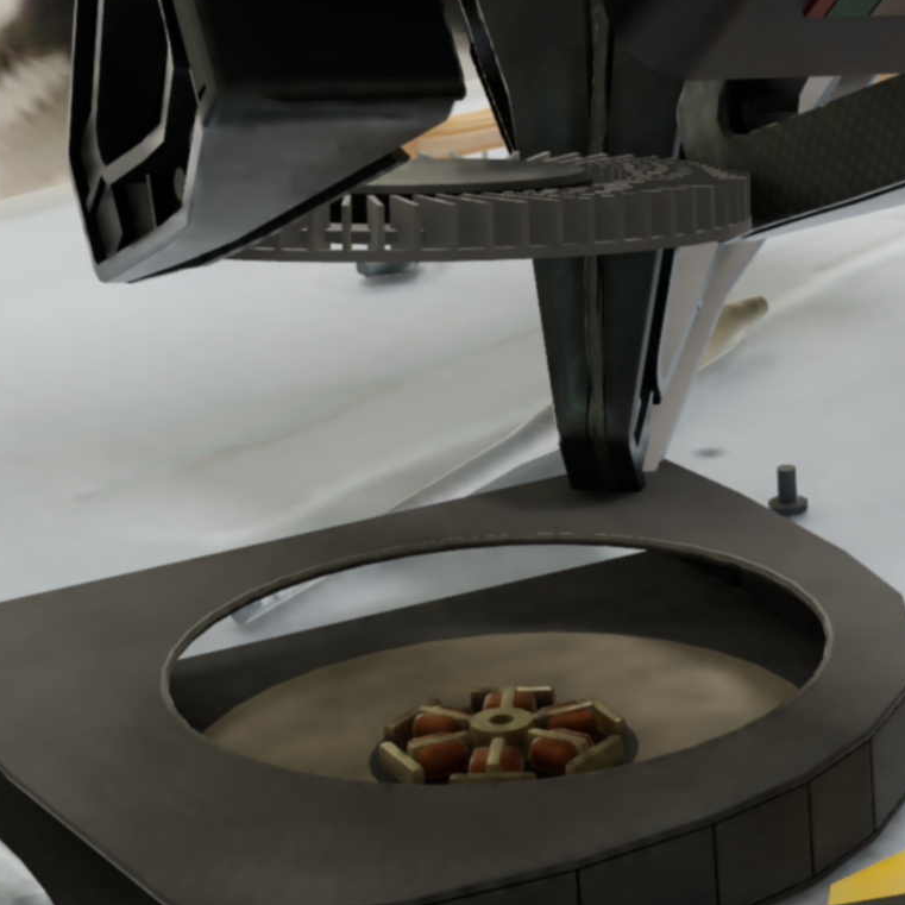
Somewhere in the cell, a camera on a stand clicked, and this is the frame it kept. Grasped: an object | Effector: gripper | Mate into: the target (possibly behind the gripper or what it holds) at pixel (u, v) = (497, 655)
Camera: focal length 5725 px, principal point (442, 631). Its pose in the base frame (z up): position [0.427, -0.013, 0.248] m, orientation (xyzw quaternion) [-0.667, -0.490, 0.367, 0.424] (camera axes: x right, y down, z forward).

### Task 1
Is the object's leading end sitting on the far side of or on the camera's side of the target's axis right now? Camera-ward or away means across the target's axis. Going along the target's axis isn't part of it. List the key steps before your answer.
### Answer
Leading end at (419, 230), target at (497, 655)
Gap along the axis ≈ 40.9 mm
Pushed straight in, it lands at (452, 654)
Its miss has a component of 4.6 px away from the camera
Scale that way ≈ 4.09 px/mm
Offset = 4.6 / 4.09 = 1.1 mm
=> far side
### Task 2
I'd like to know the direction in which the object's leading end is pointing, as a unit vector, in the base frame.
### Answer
[0.20, -0.11, -0.97]
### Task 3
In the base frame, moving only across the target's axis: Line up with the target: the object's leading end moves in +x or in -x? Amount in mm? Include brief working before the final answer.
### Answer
Move right ≈ 4.0 mm, along [0.23, 0.97, 0.00]
Move away from the camera ≈ -1.1 mm, along [-0.97, 0.23, 0.00]
x: 4.0 × 0.23 + -1.1 × -0.97 = 2.0 mm
=> +x, 2.0 mm
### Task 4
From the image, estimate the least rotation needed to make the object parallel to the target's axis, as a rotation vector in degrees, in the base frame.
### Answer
[6, 12, 0]
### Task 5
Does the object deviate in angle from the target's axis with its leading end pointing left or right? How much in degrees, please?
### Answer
left, 4 deg
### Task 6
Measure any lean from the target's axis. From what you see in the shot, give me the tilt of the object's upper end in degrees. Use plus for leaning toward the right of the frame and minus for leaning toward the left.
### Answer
4°
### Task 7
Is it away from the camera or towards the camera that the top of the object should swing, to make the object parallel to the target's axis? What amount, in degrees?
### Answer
towards, 13 deg
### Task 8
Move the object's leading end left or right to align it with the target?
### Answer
right
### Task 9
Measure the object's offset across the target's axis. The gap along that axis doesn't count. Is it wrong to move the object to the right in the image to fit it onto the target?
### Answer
No
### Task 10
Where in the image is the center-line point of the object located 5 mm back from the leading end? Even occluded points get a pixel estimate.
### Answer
(418, 174)
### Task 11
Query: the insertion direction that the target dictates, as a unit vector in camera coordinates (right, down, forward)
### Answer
[0.07, 0.93, 0.37]
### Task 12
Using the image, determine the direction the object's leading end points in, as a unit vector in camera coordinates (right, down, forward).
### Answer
[0.01, 0.99, 0.16]
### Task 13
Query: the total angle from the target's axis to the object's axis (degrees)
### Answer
13 deg
